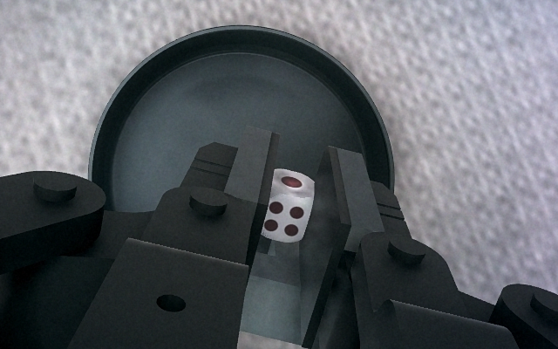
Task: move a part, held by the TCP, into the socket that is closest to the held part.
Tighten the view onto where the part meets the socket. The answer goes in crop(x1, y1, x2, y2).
crop(180, 130, 370, 320)
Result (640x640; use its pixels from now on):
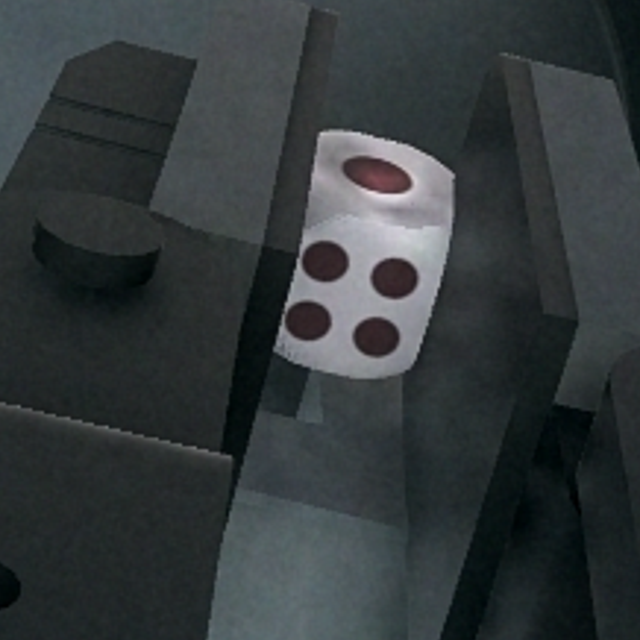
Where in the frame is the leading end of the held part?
(332, 328)
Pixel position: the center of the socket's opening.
(218, 363)
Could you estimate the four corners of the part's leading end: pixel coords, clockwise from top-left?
(252, 262), (419, 302), (417, 398), (237, 355)
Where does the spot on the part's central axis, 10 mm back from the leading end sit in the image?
(373, 188)
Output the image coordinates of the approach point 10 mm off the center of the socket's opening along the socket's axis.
(261, 209)
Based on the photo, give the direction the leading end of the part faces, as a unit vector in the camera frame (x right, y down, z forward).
[-0.24, 0.86, 0.45]
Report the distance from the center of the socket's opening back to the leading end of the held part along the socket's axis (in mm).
3 mm
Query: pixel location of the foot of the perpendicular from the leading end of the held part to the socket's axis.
(233, 310)
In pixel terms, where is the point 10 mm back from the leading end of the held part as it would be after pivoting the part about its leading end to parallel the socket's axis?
(377, 174)
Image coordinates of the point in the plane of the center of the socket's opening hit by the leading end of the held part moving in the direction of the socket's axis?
(316, 380)
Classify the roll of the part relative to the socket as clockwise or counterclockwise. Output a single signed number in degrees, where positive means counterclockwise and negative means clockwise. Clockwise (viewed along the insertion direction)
-1
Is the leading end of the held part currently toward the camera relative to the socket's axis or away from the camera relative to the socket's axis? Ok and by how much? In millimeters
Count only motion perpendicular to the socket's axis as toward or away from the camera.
away, 2 mm
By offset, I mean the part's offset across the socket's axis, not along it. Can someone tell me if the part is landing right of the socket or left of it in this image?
It's landing right of it.
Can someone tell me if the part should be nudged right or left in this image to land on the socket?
It should be nudged left.
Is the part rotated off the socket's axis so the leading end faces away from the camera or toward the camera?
away
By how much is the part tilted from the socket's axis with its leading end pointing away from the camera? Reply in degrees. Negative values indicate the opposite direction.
15
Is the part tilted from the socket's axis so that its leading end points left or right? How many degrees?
0°
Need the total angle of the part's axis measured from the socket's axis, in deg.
15°
